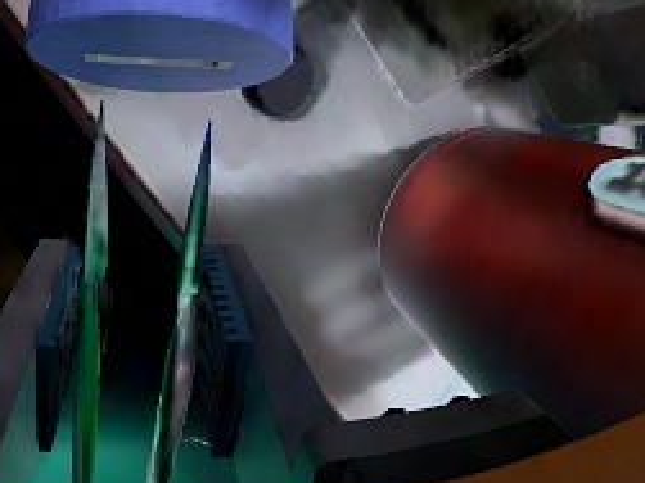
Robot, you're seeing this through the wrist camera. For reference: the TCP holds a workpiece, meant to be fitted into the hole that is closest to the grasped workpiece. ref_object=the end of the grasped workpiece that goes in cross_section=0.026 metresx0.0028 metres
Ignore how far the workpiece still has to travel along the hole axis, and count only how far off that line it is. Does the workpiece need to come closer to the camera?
No.
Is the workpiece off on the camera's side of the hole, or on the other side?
the camera's side
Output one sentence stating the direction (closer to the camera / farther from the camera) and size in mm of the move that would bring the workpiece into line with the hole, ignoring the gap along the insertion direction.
Move it 7.8 mm farther from the camera.
